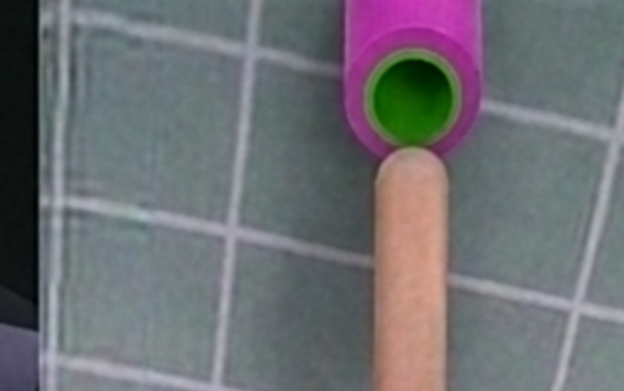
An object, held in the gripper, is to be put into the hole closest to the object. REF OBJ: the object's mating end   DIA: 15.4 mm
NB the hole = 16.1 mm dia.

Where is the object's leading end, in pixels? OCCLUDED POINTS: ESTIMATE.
[412, 166]
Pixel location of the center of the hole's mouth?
[412, 101]
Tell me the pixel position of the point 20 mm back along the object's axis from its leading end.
[411, 262]
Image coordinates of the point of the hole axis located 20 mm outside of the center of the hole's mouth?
[412, 187]
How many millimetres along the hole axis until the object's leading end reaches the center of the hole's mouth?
7.1 mm
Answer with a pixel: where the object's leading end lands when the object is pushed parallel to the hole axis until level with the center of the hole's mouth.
[412, 136]
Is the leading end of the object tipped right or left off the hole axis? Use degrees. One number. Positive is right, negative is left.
0
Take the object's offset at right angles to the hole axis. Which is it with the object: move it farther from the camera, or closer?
Move it closer to the camera, 7.4 mm.
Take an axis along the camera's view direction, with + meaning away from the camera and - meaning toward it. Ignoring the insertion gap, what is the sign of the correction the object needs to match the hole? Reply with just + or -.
-
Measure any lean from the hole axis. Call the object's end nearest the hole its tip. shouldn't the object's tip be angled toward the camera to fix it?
no
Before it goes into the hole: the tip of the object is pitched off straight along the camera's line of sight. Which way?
Toward the lens
